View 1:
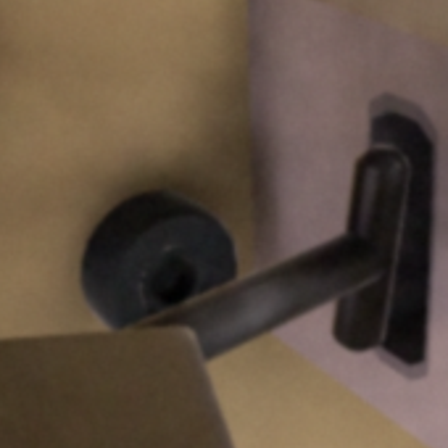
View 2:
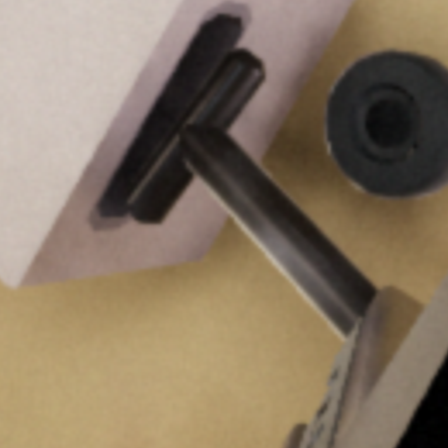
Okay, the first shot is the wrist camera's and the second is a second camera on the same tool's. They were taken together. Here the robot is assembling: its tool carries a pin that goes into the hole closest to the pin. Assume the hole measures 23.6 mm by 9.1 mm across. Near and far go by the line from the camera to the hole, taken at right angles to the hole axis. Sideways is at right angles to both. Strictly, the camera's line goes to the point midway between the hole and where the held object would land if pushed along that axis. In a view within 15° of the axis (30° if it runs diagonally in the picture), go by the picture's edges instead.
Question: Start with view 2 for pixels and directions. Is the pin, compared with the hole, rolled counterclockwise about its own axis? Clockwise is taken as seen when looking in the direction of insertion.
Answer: No

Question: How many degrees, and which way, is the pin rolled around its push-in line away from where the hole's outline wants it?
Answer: 7° clockwise.

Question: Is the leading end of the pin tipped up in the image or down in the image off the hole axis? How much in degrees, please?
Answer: Up, 6°

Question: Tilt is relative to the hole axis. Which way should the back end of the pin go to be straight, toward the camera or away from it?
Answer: Away from the camera, by 14°.

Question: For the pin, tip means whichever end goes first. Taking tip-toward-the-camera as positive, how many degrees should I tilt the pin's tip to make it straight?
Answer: 14 degrees

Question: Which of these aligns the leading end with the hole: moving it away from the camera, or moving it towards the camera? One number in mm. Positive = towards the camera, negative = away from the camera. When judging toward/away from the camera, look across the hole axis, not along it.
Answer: 0

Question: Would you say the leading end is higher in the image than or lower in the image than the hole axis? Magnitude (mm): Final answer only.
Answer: 0 mm
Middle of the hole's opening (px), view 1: (398,240)
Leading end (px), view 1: (386,244)
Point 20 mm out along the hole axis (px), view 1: (204,295)
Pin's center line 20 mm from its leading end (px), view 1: (231,315)
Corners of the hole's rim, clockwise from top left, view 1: (371,101), (435,129), (425,376), (366,337)
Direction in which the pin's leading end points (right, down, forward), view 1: [0.70, -0.32, 0.65]
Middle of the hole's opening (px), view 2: (171,116)
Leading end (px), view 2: (182,121)
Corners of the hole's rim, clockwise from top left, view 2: (207,11), (251,18), (137,215), (88,219)
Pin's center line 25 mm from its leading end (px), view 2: (338,289)
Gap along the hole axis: 1 mm
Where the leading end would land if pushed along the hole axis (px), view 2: (174,115)
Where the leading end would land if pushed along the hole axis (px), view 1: (396,241)
